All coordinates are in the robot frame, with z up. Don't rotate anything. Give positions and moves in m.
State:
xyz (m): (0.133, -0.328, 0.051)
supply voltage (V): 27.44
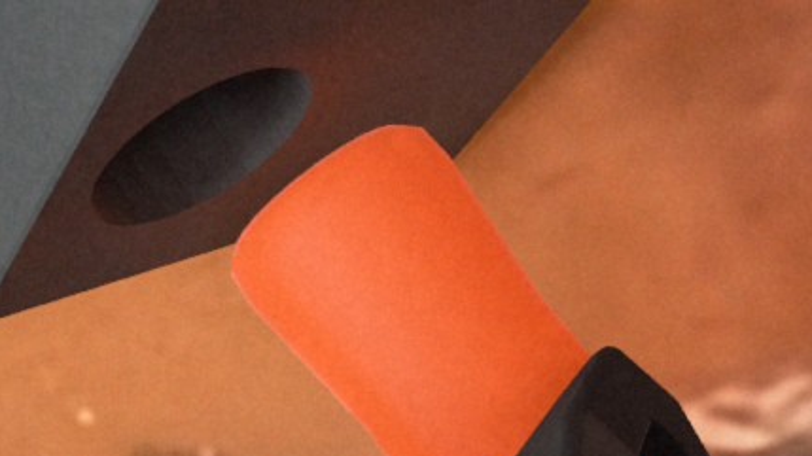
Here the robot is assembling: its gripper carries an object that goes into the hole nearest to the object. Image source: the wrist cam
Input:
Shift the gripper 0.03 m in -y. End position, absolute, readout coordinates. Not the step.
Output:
(0.133, -0.358, 0.051)
